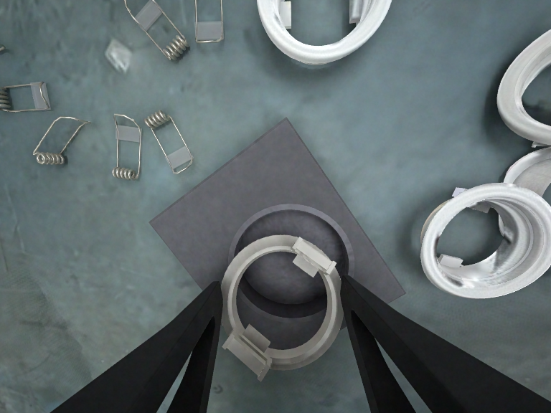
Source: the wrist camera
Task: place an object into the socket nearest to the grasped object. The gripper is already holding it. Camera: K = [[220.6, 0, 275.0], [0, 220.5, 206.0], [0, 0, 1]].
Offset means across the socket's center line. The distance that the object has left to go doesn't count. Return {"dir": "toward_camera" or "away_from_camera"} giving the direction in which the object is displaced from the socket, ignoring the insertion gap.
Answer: {"dir": "away_from_camera"}
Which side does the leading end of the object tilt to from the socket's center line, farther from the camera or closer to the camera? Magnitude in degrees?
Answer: 27 degrees farther
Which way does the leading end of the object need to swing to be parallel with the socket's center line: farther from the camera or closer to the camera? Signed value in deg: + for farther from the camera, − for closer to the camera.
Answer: -27
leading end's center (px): (281, 296)
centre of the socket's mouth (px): (290, 266)
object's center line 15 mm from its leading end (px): (281, 299)
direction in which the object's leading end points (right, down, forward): [0.02, 0.30, 0.95]
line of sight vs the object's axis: 5 degrees
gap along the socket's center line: 15 mm
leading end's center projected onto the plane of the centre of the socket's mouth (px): (282, 281)
